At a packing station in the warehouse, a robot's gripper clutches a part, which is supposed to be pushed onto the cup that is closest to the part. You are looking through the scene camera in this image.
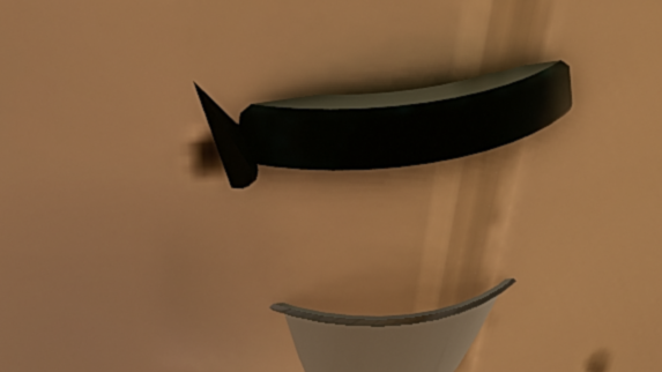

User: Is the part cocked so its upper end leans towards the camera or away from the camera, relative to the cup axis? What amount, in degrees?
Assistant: Away, 3°

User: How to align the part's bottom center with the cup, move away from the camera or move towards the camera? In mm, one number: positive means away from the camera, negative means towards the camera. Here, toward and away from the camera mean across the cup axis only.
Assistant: 1

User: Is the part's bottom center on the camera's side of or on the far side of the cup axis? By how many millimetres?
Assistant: Camera's side, 1 mm

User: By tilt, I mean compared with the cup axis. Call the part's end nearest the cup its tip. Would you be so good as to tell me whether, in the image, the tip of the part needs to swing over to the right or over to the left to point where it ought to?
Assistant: It needs to swing 8° over to the left.

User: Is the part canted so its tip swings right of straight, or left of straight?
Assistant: Right

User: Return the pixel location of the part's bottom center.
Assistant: [362, 65]

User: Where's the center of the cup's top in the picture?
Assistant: [356, 195]

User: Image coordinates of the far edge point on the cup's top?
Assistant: [363, 108]

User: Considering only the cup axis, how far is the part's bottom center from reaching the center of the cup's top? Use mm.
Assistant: 29 mm

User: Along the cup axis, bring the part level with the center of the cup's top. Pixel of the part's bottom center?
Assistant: [351, 196]
